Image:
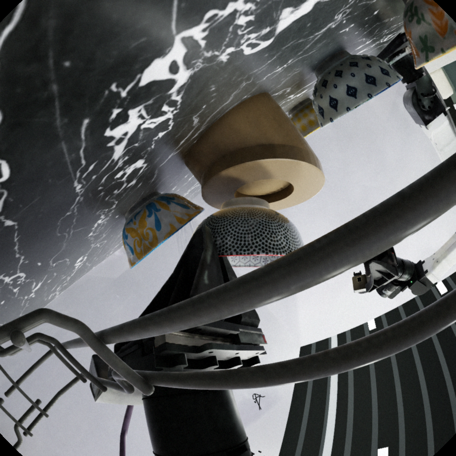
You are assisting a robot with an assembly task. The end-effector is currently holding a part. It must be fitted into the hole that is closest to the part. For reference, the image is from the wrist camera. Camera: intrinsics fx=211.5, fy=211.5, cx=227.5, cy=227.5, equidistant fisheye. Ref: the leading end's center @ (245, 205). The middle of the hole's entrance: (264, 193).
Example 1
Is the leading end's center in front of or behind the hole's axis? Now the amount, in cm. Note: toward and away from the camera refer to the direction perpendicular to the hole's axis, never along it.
Hard to tell from this view: somewhere between 1.30 cm in front and 0.10 cm in front. A closer look or another angle would help.
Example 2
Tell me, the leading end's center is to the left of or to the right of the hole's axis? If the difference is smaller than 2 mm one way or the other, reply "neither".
left
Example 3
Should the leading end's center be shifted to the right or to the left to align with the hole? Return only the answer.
right
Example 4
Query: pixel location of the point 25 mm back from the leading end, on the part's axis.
(246, 229)
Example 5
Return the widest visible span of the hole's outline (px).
60
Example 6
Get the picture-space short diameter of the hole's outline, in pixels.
24
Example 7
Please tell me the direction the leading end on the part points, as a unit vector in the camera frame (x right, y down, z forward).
[0.01, -0.97, 0.25]
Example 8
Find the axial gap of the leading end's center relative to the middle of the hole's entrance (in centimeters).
1.39
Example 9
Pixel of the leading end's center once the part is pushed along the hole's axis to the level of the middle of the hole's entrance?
(244, 193)
